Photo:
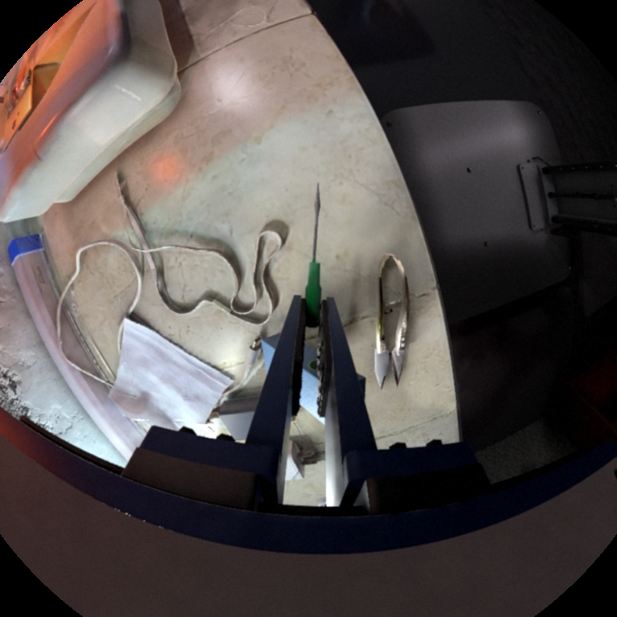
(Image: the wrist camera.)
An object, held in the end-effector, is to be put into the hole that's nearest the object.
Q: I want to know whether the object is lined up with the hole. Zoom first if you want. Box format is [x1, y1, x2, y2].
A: [250, 240, 400, 390]
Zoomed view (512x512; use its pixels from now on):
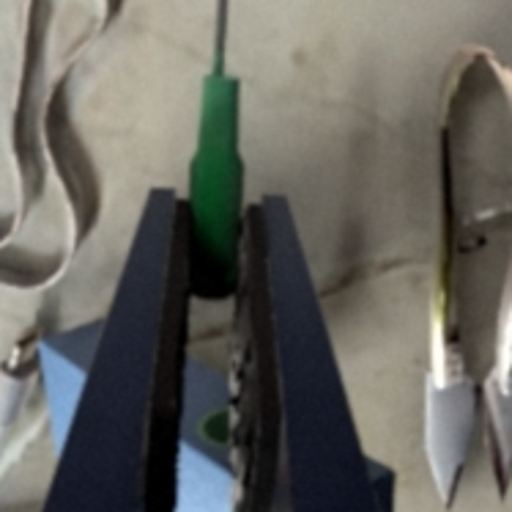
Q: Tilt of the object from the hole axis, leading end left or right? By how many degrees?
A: 6.6 degrees left
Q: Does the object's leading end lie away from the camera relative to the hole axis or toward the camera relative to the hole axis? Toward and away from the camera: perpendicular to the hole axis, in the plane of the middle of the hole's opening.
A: Toward
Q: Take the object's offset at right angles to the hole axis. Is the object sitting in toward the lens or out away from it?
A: in
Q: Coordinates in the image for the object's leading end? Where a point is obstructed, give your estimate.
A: (210, 293)
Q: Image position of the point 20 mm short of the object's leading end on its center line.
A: (217, 157)
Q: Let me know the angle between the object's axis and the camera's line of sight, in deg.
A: 68.1
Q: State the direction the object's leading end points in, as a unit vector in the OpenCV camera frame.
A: [-0.04, 0.95, 0.31]
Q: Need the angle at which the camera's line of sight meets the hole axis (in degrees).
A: 58.6
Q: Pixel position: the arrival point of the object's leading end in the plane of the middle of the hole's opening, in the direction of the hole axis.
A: (222, 446)
